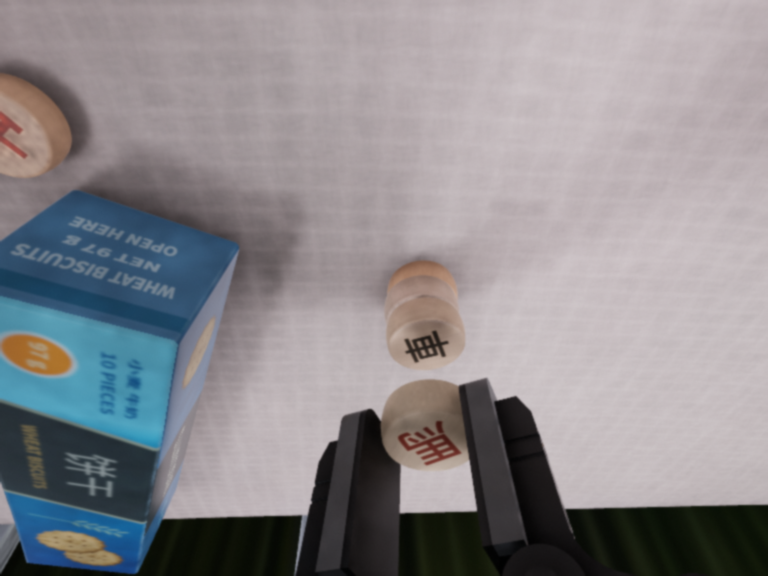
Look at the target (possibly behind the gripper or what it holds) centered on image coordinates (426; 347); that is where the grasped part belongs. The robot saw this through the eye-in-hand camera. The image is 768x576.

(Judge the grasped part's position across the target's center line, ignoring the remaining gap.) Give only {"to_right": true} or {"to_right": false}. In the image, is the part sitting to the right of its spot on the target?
{"to_right": false}

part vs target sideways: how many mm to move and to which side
1.5 mm, right

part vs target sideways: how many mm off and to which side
1.5 mm, left

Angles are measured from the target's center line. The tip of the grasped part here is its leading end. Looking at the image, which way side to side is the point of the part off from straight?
Right

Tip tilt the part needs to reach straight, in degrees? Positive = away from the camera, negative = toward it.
-8°

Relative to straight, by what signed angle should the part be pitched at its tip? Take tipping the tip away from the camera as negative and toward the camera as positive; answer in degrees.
+8°

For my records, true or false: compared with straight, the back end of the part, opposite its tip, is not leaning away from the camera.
True

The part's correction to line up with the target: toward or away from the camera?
Away
